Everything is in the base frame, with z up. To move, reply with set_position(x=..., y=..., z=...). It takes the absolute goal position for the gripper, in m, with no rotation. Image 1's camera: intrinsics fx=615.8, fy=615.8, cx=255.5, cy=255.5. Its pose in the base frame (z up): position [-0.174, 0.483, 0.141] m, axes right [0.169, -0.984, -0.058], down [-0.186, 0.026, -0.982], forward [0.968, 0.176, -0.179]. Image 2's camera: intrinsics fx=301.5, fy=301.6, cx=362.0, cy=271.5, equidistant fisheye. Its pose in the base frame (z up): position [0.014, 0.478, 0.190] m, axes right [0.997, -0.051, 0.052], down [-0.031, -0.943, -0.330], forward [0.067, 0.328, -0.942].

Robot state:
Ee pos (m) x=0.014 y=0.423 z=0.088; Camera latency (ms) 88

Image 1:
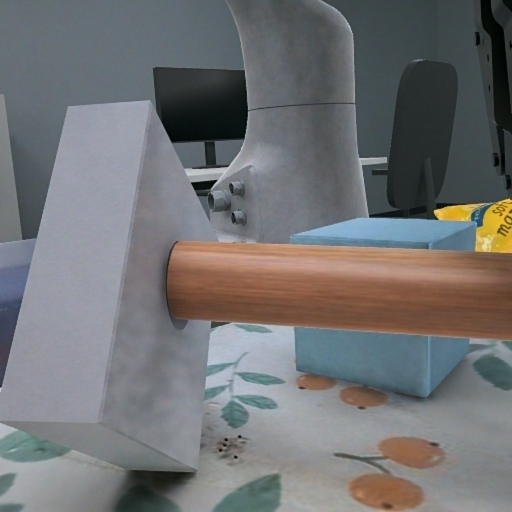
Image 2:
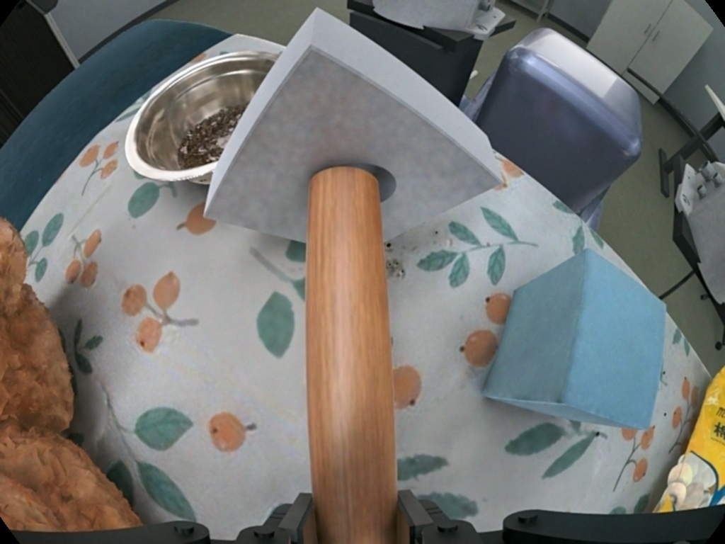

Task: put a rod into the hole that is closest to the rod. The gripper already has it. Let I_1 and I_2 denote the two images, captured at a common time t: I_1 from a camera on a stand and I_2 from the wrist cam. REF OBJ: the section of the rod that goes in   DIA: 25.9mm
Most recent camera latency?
88 ms
